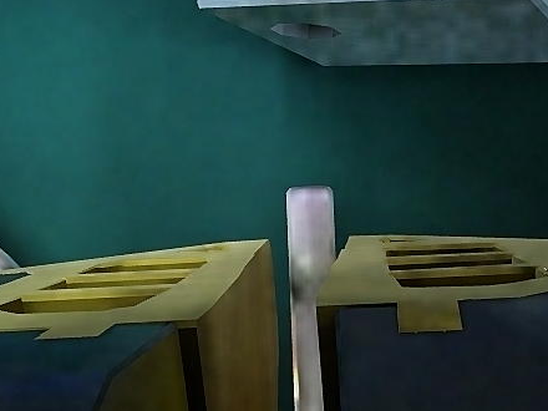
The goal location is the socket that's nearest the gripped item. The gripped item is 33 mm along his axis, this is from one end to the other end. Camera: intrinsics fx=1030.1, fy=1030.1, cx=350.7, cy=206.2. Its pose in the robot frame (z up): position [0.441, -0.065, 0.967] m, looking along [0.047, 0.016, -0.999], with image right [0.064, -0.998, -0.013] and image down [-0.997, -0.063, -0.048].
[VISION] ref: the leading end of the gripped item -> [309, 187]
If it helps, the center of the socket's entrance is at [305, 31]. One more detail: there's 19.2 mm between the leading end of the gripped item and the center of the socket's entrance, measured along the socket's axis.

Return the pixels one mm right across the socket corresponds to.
8.2

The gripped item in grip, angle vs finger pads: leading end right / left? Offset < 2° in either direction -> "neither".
neither

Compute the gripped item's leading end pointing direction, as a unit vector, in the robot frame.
[0.99, 0.11, -0.01]

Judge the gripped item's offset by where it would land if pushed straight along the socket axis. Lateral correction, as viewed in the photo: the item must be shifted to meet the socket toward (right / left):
Left

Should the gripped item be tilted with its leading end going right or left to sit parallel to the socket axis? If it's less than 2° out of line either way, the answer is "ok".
right

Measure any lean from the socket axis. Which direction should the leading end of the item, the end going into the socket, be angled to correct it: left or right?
right

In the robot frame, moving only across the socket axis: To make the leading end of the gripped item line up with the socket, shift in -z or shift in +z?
-z

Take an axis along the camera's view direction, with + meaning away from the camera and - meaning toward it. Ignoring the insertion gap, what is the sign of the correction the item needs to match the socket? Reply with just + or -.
+

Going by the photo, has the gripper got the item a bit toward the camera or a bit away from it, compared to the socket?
A bit toward the camera, 1.8 mm.

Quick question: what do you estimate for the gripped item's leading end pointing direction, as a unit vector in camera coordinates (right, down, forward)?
[-0.04, -1.00, 0.06]

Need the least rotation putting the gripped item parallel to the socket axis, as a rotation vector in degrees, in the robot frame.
[0, 0, -6]

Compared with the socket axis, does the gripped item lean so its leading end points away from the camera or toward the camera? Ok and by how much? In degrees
away, 1°

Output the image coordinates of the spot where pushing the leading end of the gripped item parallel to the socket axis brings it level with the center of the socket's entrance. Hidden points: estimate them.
[319, 29]
